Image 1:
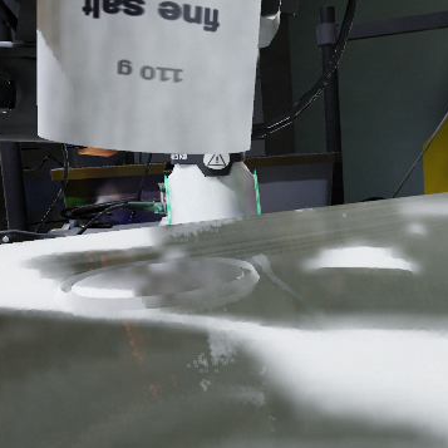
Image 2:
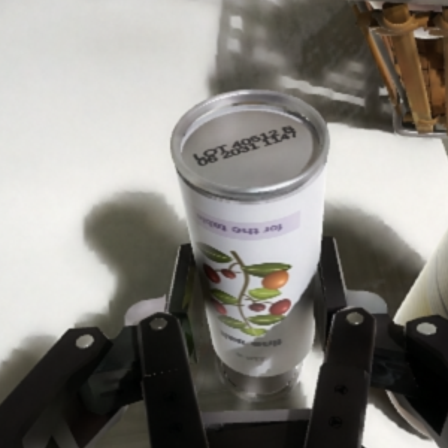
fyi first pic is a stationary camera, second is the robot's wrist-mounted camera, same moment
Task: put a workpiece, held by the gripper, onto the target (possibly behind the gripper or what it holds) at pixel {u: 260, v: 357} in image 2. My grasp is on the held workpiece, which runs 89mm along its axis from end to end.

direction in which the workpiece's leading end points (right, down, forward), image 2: [0.01, 0.54, 0.84]
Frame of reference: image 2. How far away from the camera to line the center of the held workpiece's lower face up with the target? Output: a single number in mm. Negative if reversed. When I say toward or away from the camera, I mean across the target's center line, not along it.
0.5
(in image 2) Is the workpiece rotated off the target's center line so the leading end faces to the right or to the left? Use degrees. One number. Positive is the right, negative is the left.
6
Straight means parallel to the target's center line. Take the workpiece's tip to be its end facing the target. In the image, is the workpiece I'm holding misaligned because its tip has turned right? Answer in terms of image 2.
Yes
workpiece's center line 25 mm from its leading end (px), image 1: (153, 7)
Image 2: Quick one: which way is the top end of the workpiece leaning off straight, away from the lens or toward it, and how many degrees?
Away from the lens, 8°
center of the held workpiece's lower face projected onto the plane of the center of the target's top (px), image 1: (160, 275)
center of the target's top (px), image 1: (159, 275)
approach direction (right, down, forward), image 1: [0.06, 0.99, 0.12]
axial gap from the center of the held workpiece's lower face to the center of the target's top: 27.5 mm
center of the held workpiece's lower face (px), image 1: (148, 139)
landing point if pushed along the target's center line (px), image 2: (259, 358)
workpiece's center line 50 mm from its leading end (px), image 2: (257, 244)
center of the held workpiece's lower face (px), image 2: (263, 332)
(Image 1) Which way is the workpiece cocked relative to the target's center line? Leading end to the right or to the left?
left
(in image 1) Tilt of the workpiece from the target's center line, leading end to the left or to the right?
left
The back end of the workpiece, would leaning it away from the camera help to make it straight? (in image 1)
Yes
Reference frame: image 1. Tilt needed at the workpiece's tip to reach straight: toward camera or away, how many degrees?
Toward, 8°
